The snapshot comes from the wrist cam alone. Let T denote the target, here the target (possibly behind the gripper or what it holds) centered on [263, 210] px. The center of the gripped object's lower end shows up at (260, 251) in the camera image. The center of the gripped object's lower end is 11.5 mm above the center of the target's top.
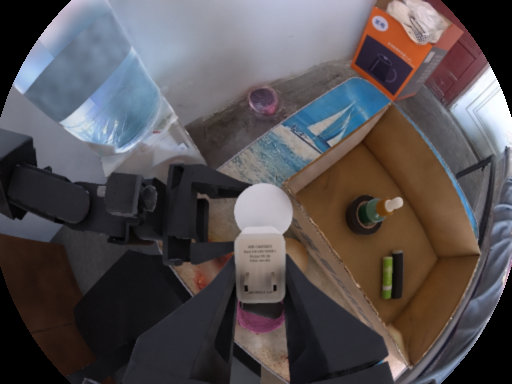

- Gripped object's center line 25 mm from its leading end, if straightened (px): (260, 253)
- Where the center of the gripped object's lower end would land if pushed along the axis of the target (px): (260, 251)
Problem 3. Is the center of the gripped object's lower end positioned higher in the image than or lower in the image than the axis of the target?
Lower
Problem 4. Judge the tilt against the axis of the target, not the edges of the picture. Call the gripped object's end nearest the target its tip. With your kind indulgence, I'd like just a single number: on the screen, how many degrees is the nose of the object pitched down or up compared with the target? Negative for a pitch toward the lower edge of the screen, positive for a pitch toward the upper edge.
+9°
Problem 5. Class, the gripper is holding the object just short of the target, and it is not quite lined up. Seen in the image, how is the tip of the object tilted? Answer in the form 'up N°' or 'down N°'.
up 9°
